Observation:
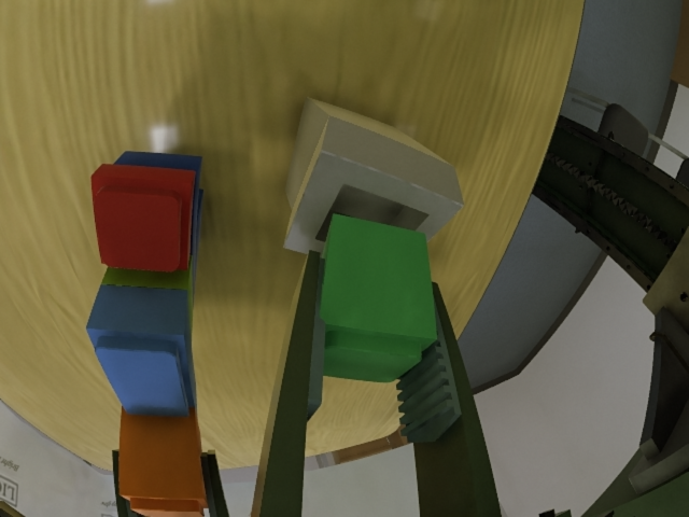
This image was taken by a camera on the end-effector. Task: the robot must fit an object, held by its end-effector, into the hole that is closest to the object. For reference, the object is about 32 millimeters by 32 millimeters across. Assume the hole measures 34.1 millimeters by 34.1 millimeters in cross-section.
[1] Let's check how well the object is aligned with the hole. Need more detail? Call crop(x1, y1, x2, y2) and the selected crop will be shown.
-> crop(250, 80, 600, 430)
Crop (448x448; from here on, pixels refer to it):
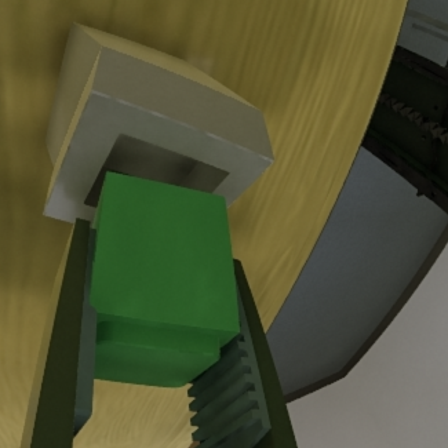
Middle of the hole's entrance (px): (152, 188)
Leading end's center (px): (151, 221)
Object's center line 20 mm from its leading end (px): (149, 282)
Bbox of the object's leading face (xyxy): [87, 170, 225, 261]
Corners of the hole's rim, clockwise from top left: (120, 132), (230, 172), (176, 231), (82, 204)
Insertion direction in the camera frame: [0.08, -0.83, 0.56]
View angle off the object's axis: 50°
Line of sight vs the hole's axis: 50°
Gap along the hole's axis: 12.2 mm
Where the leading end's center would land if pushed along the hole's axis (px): (152, 188)
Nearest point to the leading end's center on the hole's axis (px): (151, 221)
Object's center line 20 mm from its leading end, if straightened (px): (148, 284)

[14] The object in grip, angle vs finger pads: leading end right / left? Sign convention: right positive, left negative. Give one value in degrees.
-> 0

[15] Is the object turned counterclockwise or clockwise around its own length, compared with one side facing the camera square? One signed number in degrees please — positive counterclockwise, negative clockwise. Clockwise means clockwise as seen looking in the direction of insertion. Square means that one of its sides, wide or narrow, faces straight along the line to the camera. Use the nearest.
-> -15

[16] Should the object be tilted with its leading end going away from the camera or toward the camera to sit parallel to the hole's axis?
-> Toward

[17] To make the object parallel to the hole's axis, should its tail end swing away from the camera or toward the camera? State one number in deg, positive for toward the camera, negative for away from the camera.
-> -4

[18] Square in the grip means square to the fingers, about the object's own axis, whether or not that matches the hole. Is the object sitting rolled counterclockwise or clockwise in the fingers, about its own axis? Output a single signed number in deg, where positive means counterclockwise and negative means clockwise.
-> 6

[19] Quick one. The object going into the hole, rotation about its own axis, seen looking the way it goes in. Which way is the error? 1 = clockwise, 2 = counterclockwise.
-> 2

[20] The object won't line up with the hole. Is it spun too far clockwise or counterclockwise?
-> It's spun 9° too far counterclockwise.
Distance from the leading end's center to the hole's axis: 0.1 mm
